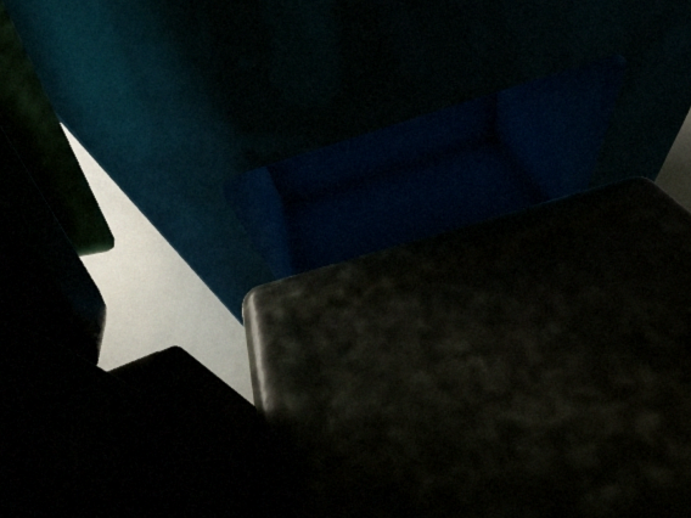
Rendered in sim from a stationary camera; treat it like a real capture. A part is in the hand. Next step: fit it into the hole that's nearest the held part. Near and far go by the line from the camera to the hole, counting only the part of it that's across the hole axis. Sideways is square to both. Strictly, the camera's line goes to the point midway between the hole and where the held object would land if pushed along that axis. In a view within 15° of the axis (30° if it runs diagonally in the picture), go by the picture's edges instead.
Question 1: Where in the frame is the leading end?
(441, 296)

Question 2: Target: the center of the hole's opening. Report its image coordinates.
(429, 213)

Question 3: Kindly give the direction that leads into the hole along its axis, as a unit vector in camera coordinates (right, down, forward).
[-0.21, -0.74, 0.64]

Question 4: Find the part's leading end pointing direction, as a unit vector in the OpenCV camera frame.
[-0.27, -0.73, 0.62]

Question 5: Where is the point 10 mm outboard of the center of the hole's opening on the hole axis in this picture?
(454, 263)

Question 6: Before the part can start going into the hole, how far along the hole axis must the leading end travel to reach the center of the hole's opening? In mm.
11.2 mm

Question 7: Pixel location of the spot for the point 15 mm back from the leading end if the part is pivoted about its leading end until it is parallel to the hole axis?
(486, 396)

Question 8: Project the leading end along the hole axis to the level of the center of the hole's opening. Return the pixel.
(417, 240)

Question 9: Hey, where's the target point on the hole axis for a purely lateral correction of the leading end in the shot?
(457, 269)

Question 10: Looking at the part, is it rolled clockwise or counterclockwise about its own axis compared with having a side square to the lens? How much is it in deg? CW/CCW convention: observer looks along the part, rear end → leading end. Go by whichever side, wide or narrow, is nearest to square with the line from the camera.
17 deg clockwise

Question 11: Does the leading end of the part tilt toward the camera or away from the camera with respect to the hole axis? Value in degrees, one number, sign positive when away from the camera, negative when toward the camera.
-2

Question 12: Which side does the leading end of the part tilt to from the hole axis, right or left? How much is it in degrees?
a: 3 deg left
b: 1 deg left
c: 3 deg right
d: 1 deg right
a

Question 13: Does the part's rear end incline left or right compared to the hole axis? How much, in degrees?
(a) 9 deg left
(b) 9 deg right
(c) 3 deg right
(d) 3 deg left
c

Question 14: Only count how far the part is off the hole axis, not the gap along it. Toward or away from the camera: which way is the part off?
Away from the camera

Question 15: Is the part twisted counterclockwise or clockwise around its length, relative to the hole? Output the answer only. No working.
clockwise

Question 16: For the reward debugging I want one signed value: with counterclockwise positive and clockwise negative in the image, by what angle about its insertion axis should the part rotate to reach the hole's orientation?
6°
